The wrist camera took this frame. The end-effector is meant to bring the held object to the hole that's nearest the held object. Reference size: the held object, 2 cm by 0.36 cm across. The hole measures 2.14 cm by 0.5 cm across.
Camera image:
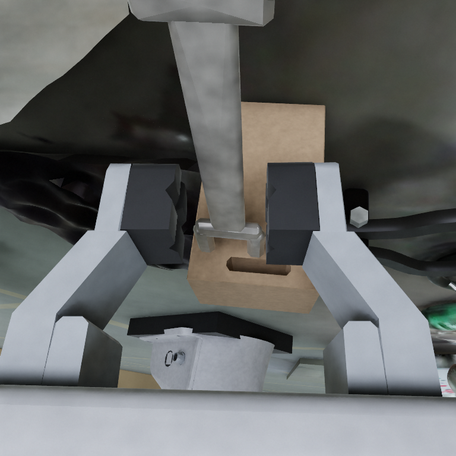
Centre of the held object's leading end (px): (231, 250)
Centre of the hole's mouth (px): (258, 266)
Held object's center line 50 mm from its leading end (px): (220, 159)
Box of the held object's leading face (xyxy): [199, 242, 263, 258]
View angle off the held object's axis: 21 degrees
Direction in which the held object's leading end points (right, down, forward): [0.05, 0.41, 0.91]
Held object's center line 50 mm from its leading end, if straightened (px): (216, 161)
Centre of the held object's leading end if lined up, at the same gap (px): (258, 254)
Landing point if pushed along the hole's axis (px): (233, 262)

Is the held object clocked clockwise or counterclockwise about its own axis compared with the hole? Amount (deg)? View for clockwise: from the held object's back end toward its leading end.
Clockwise, 1 degree

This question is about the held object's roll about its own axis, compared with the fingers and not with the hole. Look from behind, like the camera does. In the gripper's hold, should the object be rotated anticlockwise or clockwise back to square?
It should be rotated anticlockwise by 6 degrees.

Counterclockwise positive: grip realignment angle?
+6°

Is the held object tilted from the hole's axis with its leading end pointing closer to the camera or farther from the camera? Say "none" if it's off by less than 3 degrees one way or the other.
none

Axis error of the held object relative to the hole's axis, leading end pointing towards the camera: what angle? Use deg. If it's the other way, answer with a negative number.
1

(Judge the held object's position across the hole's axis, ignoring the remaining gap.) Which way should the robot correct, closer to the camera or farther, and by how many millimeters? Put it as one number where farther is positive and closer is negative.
-1.9 mm

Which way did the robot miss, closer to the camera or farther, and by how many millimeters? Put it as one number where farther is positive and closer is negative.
+1.9 mm

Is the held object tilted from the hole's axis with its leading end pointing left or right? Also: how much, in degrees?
Left, 1 degree

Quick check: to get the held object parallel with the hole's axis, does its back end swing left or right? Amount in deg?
Left, 1 degree
